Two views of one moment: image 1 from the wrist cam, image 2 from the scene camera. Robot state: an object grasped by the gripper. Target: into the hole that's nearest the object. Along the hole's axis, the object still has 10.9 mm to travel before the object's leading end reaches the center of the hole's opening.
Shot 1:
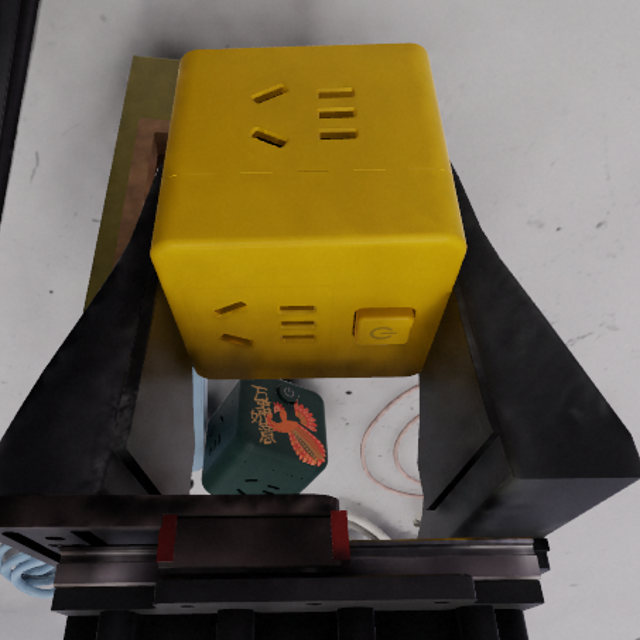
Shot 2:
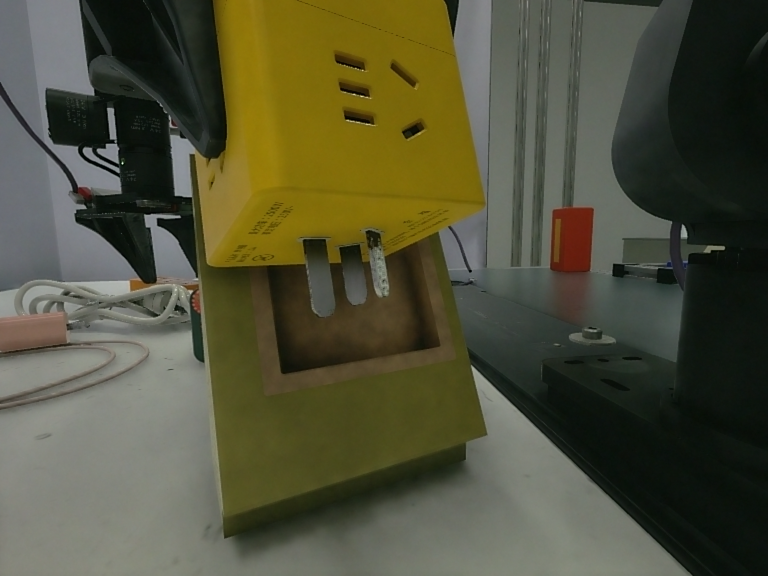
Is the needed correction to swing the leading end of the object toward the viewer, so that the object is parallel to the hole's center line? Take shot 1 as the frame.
No

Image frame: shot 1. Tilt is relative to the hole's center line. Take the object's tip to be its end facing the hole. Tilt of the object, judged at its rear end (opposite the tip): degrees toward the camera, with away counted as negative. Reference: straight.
-6°

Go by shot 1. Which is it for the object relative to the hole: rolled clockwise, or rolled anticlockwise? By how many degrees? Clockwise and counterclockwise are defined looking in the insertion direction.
Anticlockwise, 1°

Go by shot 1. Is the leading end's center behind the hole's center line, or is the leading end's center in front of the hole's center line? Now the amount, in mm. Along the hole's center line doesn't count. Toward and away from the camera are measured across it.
In front, 31.5 mm

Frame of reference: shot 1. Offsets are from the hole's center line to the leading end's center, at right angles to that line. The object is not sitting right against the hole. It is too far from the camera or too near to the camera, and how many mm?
Too near to the camera, by 31.5 mm.

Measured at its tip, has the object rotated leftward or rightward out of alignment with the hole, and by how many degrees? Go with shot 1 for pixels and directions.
Rightward, 8°

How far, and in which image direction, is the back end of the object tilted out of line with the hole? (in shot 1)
8° to the left

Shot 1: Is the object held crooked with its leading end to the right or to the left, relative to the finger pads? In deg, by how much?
0°
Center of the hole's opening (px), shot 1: [238, 210]
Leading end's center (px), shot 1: [307, 289]
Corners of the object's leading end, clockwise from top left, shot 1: [217, 214], [395, 210], [416, 378], [203, 382]
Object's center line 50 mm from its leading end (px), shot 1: [305, 164]
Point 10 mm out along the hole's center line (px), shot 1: [239, 192]
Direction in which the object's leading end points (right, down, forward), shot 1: [0.03, 0.53, 0.85]
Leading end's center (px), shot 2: [288, 182]
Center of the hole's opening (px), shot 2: [353, 278]
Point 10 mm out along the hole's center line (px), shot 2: [363, 270]
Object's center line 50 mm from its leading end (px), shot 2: [358, 98]
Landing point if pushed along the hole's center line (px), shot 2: [283, 197]
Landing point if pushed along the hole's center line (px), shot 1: [303, 305]

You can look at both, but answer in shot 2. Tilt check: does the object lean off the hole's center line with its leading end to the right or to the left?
Left

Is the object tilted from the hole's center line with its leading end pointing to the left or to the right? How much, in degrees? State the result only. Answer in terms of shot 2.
Left, 9°

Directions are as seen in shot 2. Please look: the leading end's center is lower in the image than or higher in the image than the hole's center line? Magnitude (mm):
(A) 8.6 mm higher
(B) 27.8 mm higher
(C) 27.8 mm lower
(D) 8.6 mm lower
B

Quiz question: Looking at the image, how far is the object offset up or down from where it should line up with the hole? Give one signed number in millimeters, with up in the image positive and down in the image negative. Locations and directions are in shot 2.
+27.8 mm
